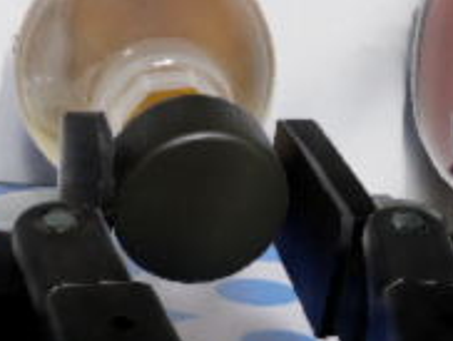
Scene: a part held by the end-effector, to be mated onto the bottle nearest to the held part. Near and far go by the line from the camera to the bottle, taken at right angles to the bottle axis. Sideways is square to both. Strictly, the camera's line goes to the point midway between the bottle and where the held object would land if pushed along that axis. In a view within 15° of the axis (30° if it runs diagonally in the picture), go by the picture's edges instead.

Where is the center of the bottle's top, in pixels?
[175, 141]
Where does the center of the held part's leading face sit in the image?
[189, 173]
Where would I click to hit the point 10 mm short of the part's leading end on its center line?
[198, 202]
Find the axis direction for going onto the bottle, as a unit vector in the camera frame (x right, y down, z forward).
[0.06, -0.24, 0.97]
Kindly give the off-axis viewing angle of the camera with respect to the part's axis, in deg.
30°
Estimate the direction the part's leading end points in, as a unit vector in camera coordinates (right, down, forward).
[0.01, -0.42, 0.91]
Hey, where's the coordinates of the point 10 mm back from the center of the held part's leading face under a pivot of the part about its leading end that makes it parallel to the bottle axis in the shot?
[197, 192]
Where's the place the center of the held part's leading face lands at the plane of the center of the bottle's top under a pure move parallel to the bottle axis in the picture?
[176, 143]
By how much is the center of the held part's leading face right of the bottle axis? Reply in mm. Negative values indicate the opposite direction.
0.0
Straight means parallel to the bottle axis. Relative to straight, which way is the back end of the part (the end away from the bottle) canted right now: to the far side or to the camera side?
Far side
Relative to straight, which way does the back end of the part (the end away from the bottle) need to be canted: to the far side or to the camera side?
Camera side
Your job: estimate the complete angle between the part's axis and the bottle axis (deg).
11°
